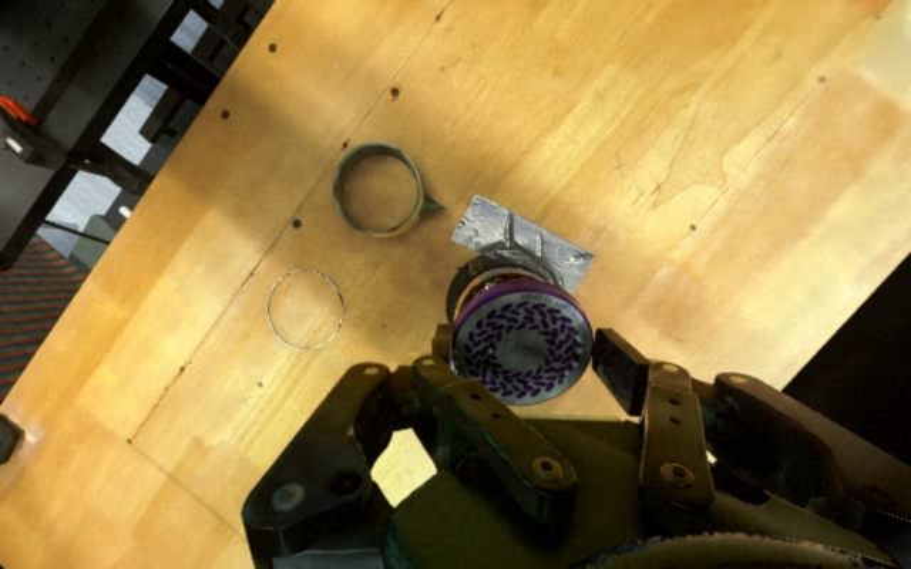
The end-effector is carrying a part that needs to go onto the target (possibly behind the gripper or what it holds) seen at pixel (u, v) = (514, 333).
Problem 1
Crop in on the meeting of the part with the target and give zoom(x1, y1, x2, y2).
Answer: zoom(390, 260, 600, 470)
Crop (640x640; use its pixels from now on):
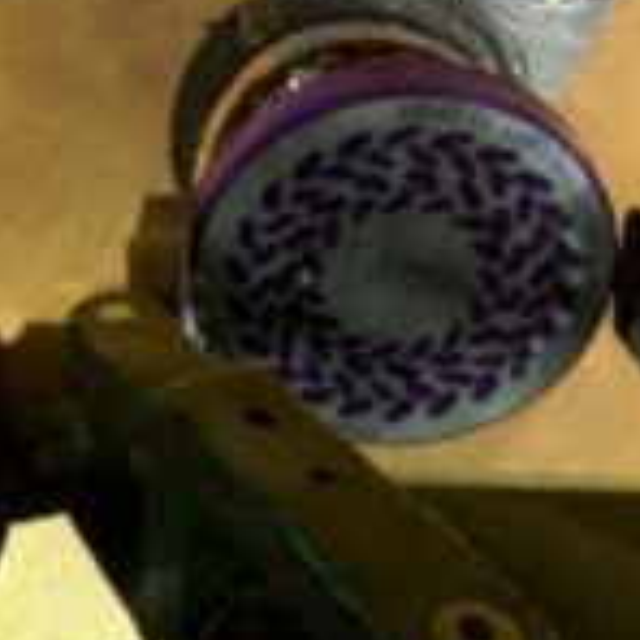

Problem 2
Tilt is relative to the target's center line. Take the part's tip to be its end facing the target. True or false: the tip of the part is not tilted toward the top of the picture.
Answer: False

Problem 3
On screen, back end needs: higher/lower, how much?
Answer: Higher, 22°

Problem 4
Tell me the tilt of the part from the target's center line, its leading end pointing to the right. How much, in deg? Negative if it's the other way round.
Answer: -4

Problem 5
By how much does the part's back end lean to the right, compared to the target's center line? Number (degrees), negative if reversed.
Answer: +4
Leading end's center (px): (392, 249)
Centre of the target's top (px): (379, 223)
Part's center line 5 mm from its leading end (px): (397, 267)
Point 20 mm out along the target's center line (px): (390, 246)

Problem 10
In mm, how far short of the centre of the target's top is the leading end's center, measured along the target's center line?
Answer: Hard to tell when looking along the axis: roughly 15 to 34 mm. A side view would settle it.
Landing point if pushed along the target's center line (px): (381, 226)
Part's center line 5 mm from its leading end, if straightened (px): (395, 256)
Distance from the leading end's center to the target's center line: 0.6 mm
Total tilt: 23°
